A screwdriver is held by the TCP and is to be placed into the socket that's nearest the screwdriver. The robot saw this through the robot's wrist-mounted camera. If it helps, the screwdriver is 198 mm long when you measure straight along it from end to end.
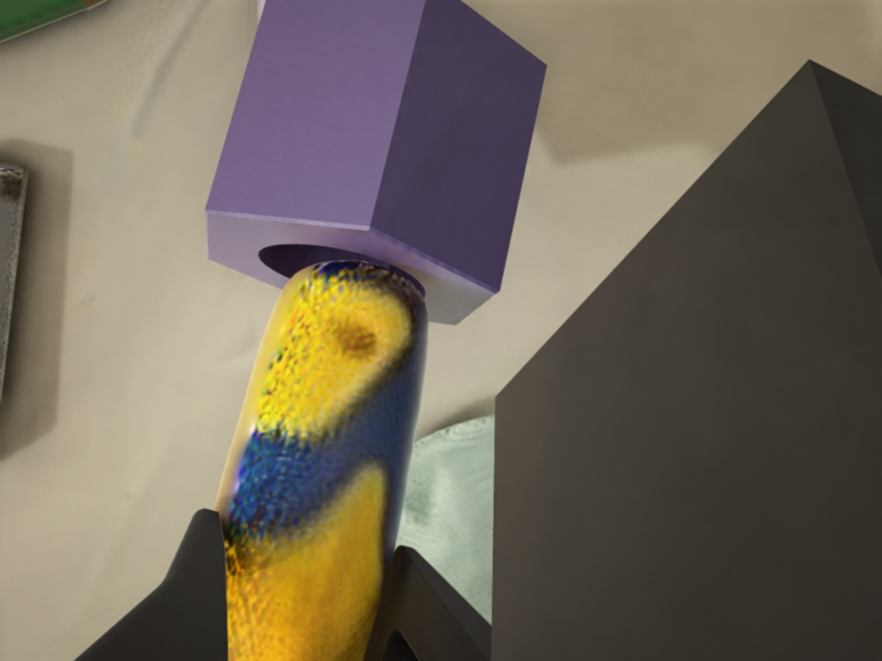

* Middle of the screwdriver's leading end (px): [363, 281]
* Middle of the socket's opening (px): [344, 275]
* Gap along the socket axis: 0.0014 m
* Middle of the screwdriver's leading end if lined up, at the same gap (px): [342, 282]
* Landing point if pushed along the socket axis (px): [365, 274]
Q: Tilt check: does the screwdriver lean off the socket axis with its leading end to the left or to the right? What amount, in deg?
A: 1° left
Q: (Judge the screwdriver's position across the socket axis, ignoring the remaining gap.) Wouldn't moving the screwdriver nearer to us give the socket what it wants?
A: No
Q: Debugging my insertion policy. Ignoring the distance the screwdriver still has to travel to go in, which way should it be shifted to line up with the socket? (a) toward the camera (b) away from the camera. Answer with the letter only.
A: b
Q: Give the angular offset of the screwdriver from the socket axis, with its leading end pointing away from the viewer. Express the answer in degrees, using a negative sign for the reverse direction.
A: 11
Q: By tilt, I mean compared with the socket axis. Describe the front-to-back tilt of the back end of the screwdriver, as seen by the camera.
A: Leaning toward the camera
